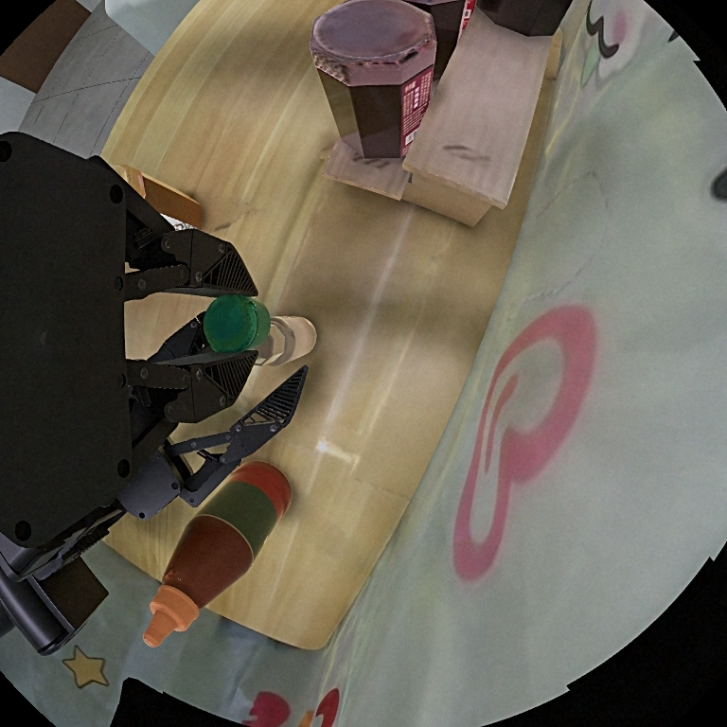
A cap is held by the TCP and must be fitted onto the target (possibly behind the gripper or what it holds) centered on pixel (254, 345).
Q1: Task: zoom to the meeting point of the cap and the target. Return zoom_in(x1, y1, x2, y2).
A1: zoom_in(170, 260, 310, 400)
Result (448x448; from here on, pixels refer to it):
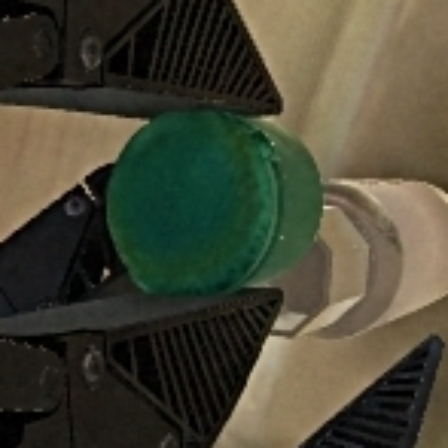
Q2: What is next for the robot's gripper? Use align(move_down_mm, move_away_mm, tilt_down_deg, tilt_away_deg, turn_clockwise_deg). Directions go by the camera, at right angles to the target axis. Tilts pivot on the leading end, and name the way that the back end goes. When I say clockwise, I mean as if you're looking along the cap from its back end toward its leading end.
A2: align(14.8, -0.9, 0, 0, 0)
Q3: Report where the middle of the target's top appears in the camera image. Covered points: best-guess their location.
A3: (271, 272)
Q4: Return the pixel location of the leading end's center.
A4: (247, 201)
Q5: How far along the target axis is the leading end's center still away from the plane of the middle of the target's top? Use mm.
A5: 5.4 mm
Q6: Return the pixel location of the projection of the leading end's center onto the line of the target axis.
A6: (260, 275)
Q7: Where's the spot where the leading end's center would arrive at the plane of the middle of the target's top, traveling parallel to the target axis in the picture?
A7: (258, 200)
